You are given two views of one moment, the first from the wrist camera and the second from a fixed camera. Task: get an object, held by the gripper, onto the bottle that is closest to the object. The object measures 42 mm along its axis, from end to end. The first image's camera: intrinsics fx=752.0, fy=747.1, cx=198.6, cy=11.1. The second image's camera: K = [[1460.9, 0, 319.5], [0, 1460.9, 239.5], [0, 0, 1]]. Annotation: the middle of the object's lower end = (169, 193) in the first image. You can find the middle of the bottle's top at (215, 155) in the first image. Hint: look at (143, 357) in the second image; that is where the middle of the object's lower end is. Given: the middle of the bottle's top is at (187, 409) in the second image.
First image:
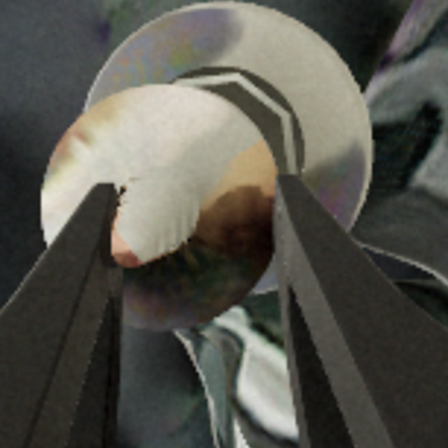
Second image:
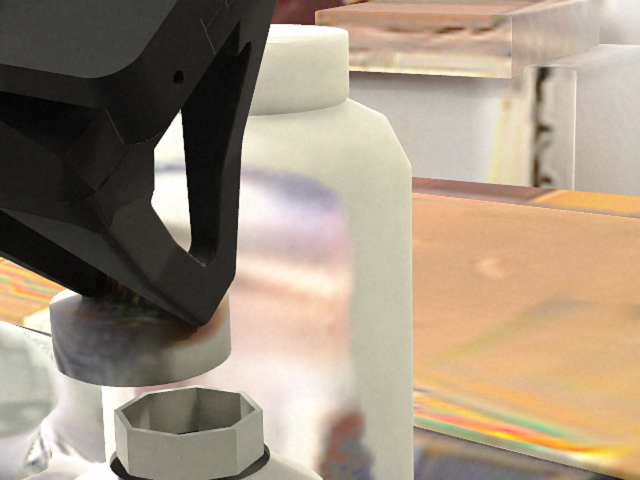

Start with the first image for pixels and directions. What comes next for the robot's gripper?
Move the object 7 mm right and 6 mm up in the image. Then guide it straight on.
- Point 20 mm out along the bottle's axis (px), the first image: (207, 164)
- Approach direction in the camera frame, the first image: [0.08, 0.12, 0.99]
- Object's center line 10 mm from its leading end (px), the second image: (140, 311)
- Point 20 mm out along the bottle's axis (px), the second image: (184, 319)
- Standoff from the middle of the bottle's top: 12 mm
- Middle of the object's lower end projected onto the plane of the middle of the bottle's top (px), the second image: (146, 412)
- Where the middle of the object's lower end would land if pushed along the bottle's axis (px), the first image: (177, 184)
